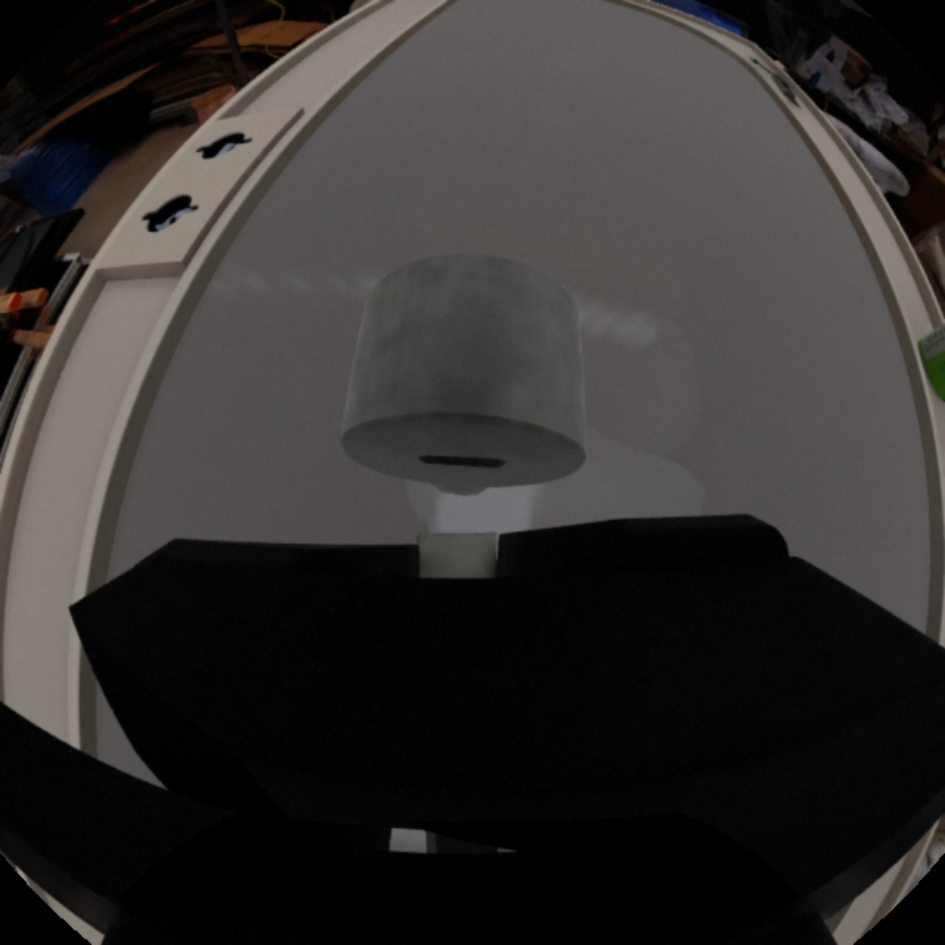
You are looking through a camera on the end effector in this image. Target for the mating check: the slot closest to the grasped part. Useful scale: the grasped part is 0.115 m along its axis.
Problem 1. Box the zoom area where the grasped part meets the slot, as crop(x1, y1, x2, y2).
crop(350, 450, 530, 630)
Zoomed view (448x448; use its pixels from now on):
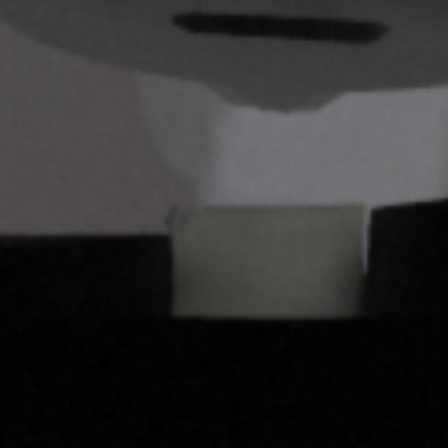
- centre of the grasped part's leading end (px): (266, 203)
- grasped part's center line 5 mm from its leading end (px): (266, 246)
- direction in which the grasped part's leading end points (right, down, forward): [-0.02, -0.89, 0.45]
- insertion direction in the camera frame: [0.06, -0.97, 0.24]
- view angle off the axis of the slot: 74°
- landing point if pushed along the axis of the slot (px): (277, 28)
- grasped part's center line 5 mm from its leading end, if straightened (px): (263, 247)
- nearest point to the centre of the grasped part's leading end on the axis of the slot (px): (268, 203)

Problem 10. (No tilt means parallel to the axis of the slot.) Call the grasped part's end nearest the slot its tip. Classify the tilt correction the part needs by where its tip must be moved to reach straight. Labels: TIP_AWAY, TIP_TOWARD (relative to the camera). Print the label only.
TIP_TOWARD

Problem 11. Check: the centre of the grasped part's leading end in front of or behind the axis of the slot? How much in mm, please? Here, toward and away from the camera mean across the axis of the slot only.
0.5 mm behind

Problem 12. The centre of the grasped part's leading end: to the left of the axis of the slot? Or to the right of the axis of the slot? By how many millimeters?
0.3 mm left

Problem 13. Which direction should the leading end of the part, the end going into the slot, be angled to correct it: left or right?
right

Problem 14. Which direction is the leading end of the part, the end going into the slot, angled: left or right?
left
